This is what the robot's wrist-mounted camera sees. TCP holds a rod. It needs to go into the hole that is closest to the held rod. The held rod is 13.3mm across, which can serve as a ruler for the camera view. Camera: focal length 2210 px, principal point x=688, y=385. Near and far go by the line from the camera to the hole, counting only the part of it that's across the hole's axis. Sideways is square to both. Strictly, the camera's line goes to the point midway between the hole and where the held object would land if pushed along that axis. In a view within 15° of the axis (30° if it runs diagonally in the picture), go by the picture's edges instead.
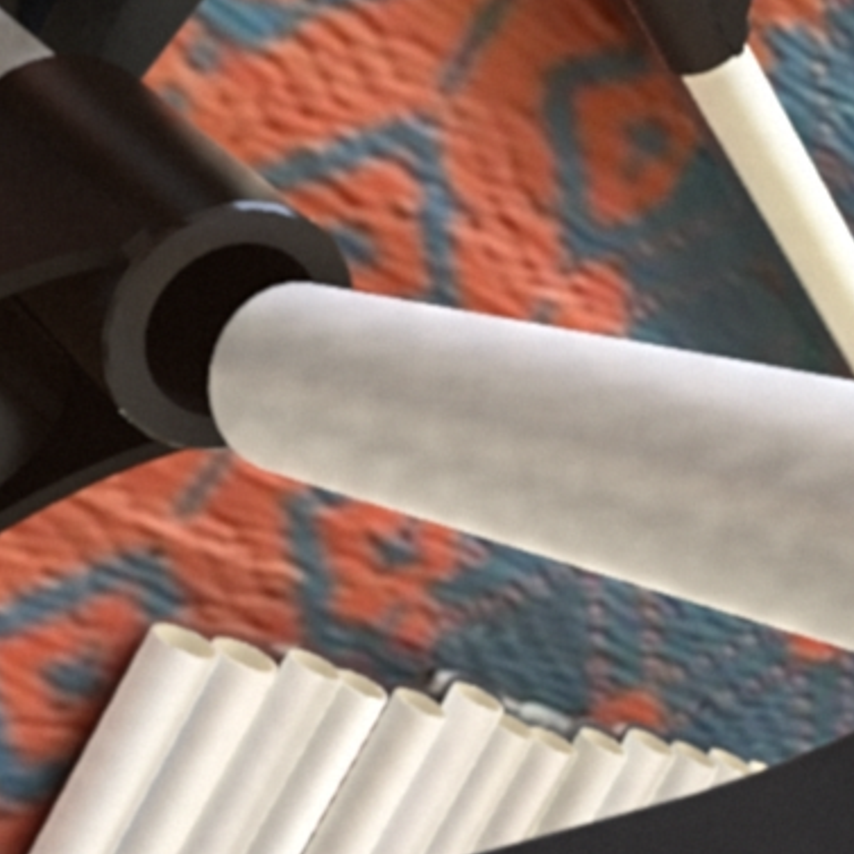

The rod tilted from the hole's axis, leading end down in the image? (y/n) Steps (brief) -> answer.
Leading end at x=295, y=378
50 mm back along its center line: x=791, y=498
If it were straight, that would be at x=698, y=748
The difference has a component of 243.8 px up in the image
At about 18.83 px/mm, that's 243.8 / 18.83 = 12.9 mm
Its back end leans asin(12.9 / 50) = 15° that way, so its leading end points down in the image
Answer: Yes
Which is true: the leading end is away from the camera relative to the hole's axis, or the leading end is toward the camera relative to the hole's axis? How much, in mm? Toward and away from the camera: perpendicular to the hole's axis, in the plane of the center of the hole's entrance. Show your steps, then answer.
Leading end at x=295, y=378, hole at x=234, y=330
Gap along the axis ≈ 7.4 mm
Pushed straight in, it lands at x=251, y=338
Its miss has a component of 18.0 px away from the camera
Scale that way ≈ 11.73 px/mm
Offset = 18.0 / 11.73 = 1.5 mm
Answer: Away, 1.5 mm
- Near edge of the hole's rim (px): x=173, y=274
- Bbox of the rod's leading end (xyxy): [210, 283, 375, 472]
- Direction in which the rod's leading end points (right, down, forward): [-0.66, -0.13, 0.74]
